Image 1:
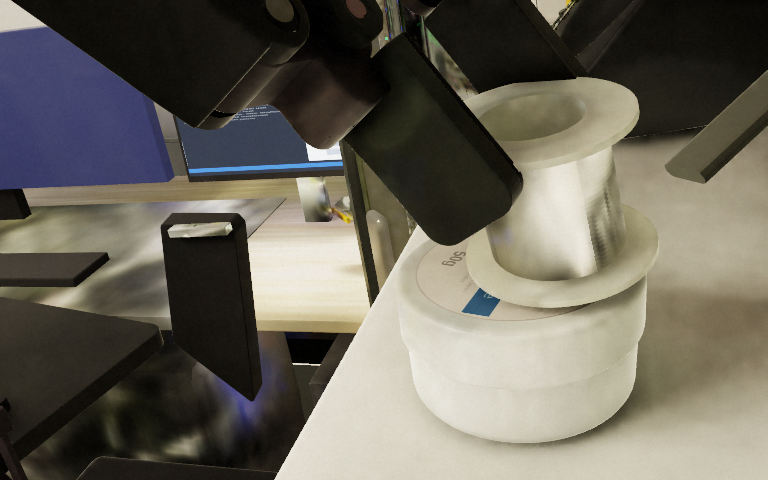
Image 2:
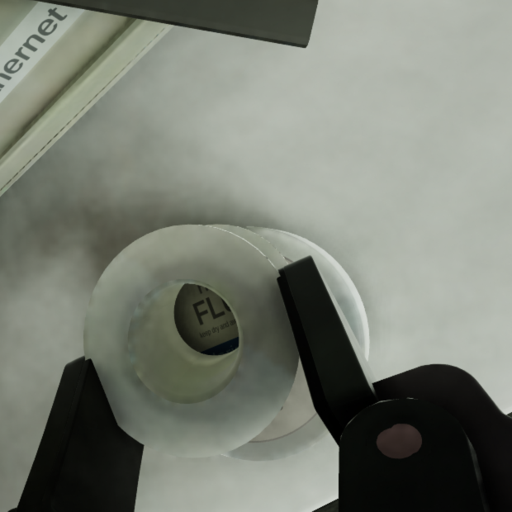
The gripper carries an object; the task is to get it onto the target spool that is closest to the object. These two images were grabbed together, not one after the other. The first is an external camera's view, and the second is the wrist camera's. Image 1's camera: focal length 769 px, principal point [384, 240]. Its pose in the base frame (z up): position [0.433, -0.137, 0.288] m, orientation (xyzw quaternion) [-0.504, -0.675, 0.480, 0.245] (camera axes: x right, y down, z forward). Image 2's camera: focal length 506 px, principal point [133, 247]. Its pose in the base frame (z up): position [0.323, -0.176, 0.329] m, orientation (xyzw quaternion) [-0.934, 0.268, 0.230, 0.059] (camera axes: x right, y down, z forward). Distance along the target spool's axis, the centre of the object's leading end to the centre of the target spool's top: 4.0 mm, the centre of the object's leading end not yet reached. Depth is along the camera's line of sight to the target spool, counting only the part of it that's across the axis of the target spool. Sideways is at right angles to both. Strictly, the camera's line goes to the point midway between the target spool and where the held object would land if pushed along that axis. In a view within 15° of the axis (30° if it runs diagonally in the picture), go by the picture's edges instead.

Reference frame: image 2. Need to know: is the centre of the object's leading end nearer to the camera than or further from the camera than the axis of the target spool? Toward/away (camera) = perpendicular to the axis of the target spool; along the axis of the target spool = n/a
further

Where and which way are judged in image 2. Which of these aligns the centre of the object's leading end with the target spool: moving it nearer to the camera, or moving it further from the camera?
nearer

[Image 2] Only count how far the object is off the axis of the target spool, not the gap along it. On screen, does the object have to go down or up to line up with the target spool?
Down

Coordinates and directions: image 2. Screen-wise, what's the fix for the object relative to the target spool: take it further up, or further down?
Take it further down on the screen.

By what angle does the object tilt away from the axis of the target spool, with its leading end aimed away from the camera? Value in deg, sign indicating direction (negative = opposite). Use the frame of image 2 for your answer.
6

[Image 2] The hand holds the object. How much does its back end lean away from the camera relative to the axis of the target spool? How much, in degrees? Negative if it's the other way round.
-6

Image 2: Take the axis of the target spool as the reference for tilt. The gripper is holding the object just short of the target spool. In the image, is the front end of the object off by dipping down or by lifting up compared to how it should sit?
up
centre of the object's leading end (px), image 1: [559, 249]
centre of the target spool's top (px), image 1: [516, 264]
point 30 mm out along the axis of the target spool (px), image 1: [505, 140]
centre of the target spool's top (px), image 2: [240, 344]
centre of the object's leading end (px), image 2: [213, 312]
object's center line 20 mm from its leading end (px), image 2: [194, 325]
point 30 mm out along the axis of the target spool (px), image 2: [199, 371]
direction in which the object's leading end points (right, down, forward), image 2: [0.35, -0.02, 0.94]
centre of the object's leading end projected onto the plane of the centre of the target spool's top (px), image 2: [218, 310]
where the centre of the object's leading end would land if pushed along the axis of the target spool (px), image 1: [560, 265]

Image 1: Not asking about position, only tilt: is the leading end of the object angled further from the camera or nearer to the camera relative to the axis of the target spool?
further

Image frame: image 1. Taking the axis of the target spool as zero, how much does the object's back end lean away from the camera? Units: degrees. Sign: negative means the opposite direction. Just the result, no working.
-5
